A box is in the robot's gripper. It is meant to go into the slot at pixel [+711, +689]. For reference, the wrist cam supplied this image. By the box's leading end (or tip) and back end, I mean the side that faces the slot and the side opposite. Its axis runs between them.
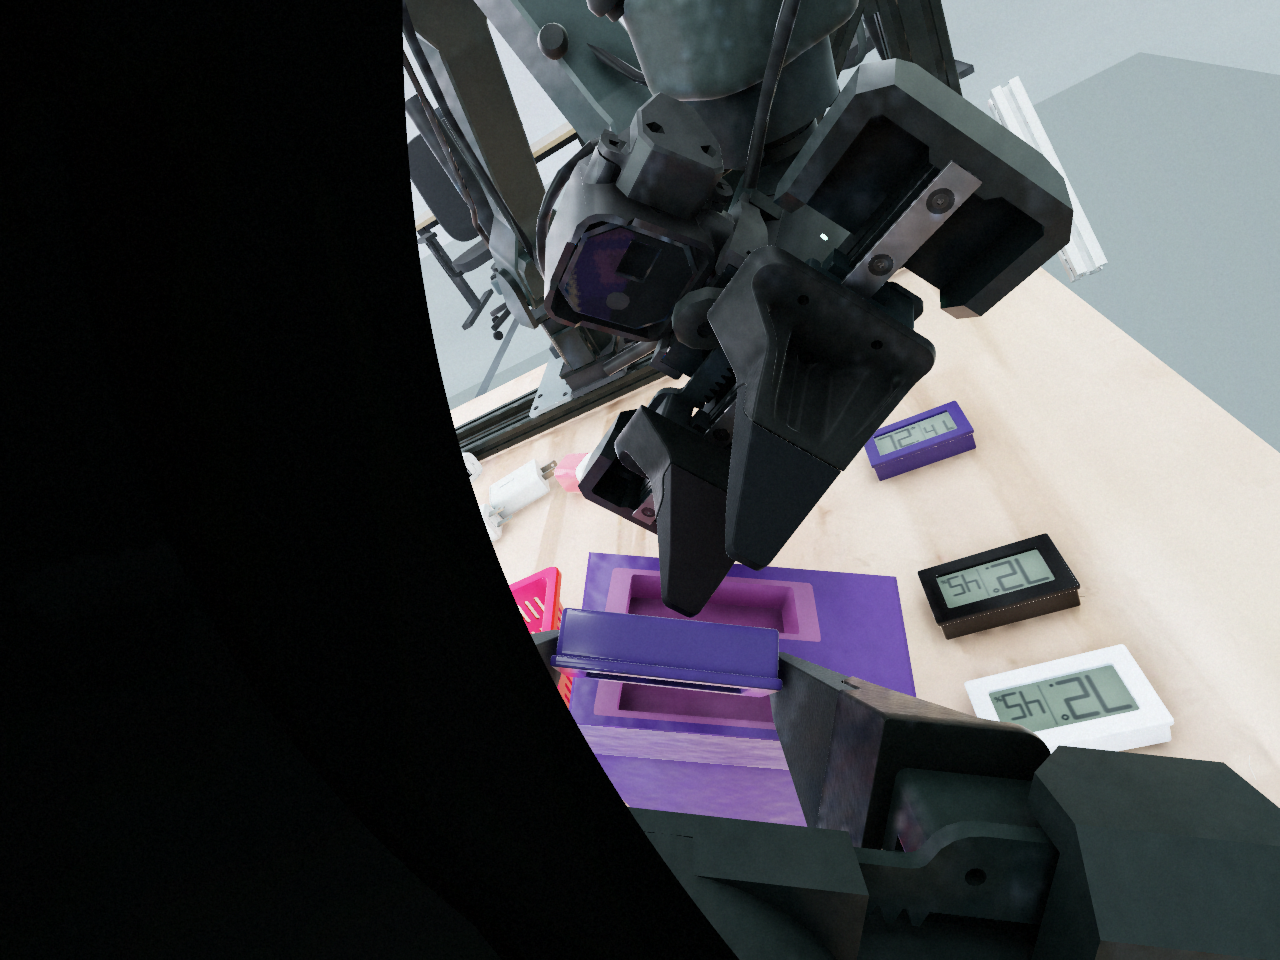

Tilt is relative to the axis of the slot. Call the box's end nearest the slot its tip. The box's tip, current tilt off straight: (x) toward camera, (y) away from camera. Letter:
y

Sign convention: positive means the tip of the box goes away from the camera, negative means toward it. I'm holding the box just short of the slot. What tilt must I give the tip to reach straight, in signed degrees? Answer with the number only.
-13.6

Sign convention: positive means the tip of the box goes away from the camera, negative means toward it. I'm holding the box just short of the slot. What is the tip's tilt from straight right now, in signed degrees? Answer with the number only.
13.6

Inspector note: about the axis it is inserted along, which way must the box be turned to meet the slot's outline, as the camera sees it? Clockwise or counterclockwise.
counterclockwise

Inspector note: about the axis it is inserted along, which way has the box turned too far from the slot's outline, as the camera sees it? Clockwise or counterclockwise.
clockwise

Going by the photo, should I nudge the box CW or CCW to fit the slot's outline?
Nudge it 1.8° CCW.

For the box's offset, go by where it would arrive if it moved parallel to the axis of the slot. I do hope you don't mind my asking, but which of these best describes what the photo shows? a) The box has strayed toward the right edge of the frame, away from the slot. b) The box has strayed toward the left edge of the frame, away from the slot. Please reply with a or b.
b

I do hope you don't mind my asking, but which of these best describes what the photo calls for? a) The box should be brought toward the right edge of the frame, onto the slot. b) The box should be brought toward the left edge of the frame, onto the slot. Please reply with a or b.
a
